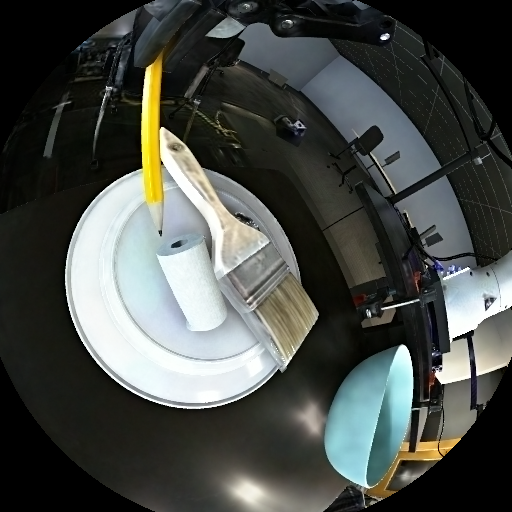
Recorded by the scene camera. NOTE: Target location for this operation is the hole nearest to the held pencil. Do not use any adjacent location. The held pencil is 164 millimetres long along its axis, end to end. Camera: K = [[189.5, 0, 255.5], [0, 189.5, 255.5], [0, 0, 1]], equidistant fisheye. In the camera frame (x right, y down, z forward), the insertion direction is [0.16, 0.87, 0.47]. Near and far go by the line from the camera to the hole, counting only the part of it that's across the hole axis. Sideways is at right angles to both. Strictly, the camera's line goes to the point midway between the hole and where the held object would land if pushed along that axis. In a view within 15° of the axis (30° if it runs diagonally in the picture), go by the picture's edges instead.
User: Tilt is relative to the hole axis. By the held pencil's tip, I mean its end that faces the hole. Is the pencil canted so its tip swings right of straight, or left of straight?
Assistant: Left

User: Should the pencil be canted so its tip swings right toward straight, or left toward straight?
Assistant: Right

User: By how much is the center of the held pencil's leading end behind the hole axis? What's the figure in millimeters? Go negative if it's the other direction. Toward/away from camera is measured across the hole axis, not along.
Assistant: -2.2

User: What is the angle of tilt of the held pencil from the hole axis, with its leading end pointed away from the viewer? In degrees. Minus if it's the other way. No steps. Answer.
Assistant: -4.7

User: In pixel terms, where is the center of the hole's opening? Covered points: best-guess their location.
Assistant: x=179, y=243

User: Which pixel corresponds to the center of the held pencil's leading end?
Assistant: x=161, y=236

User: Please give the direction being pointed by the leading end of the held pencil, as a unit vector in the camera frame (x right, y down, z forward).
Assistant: [0.07, 0.94, 0.34]

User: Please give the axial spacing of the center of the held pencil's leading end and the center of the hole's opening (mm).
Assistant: 6.3

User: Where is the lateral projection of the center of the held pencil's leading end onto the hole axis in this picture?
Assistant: x=174, y=229

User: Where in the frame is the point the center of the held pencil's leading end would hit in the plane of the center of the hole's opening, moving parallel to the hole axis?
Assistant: x=166, y=250
